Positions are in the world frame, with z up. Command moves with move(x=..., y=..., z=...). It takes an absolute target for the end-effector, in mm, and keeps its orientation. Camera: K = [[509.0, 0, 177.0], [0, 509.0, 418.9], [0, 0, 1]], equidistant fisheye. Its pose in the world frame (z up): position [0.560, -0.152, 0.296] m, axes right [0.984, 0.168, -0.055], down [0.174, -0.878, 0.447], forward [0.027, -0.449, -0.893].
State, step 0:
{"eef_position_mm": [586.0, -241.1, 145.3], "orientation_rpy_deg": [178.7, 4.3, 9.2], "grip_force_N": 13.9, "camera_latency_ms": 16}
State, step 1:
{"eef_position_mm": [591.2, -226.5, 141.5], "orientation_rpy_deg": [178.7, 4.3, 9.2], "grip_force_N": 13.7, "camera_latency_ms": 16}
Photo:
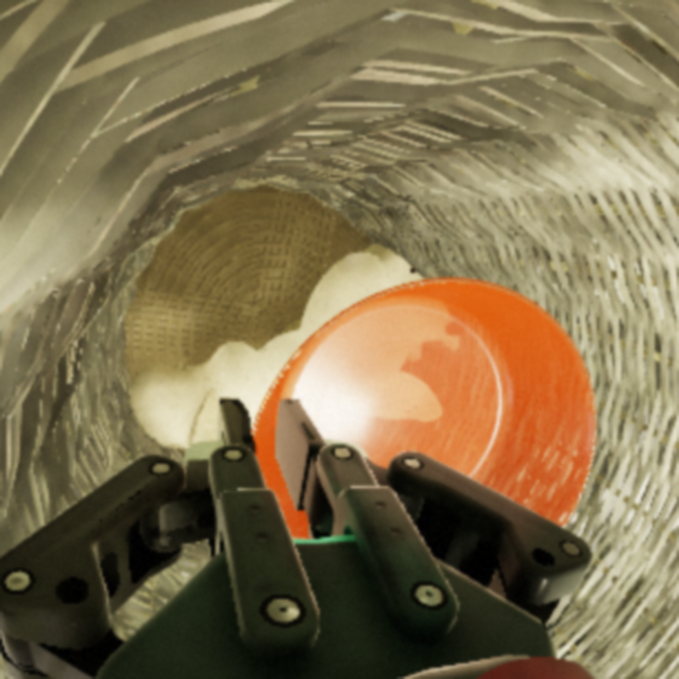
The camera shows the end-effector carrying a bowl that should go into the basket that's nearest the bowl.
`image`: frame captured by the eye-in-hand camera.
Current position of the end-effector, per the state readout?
[591.2, -226.5, 141.5]
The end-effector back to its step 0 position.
move(x=586.0, y=-241.1, z=145.3)
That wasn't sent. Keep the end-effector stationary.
move(x=591.2, y=-226.5, z=141.5)
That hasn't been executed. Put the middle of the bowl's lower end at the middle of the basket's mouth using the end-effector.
move(x=577.1, y=-243.1, z=133.3)
